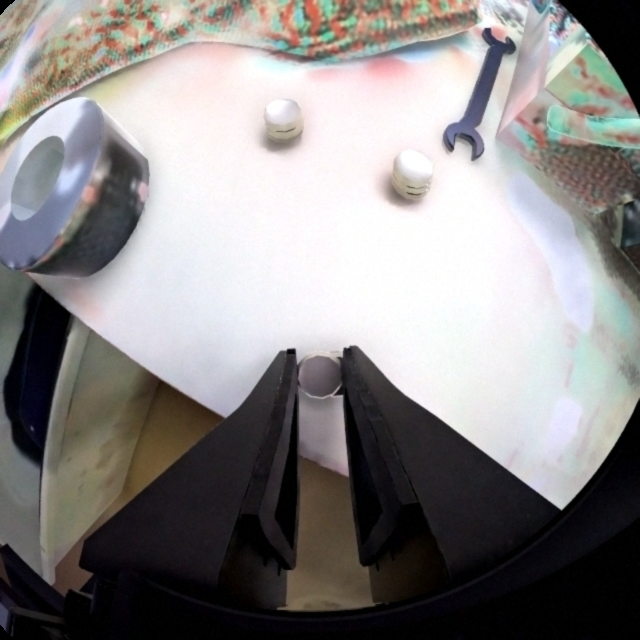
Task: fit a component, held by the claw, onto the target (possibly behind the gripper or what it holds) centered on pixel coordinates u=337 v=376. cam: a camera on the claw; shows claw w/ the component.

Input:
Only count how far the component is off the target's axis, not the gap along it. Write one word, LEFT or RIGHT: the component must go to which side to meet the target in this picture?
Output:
RIGHT
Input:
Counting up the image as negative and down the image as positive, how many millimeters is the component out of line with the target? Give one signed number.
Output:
-1.7 mm
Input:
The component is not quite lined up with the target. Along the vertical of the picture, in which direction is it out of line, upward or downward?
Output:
Upward
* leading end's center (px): (319, 373)
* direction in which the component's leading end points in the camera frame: [-0.02, -0.07, 1.00]
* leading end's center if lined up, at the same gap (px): (337, 378)
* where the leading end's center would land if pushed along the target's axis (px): (319, 371)
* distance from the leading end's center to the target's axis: 6.4 mm
